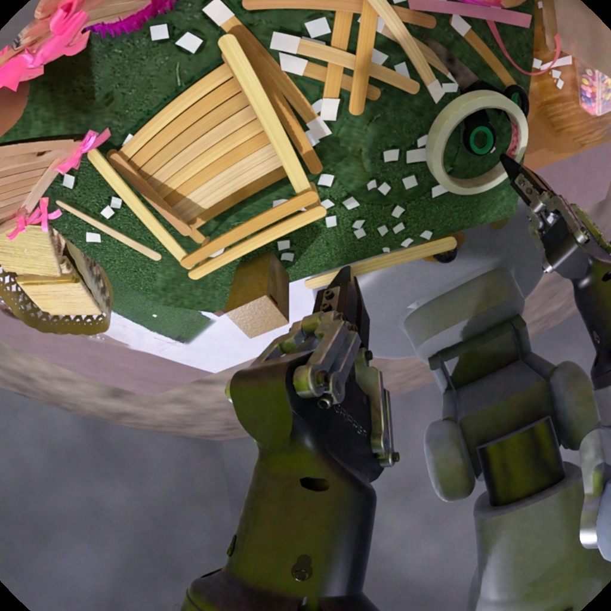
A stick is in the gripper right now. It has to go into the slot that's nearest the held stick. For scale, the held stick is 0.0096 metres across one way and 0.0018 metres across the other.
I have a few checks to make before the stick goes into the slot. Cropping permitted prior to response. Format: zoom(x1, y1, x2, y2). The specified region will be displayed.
zoom(250, 220, 360, 330)
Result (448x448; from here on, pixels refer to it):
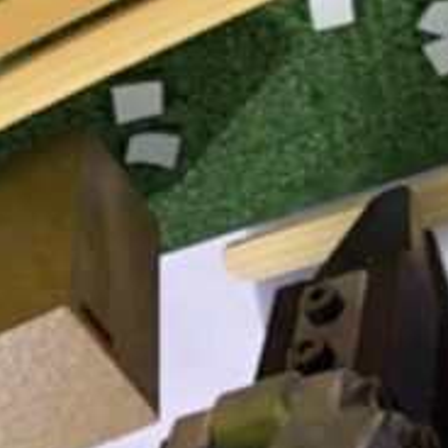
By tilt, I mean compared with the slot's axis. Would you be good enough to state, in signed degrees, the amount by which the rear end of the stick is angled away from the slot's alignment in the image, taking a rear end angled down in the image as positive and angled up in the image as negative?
+5.8°
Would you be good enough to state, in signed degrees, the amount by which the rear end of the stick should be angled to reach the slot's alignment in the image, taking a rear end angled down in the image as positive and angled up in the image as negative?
-5.8°
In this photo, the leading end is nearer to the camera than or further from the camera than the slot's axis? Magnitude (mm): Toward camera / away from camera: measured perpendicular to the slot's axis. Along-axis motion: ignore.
Further, 1.9 mm
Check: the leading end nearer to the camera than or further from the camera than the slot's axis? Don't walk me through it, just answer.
Further
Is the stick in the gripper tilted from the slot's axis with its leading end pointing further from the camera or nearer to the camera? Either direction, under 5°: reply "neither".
Further
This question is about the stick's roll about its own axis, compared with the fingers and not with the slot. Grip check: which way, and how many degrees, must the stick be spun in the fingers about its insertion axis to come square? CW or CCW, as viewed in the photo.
CW 9.0°
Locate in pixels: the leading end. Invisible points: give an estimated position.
(226, 266)
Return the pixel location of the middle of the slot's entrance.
(97, 325)
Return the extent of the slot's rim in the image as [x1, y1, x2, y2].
[80, 299, 113, 350]
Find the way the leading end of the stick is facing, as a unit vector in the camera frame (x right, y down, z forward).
[-0.86, 0.23, 0.45]
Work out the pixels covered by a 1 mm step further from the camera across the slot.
2.0
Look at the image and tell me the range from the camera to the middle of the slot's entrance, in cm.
21.4 cm
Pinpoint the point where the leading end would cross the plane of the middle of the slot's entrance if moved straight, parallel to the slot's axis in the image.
(99, 321)
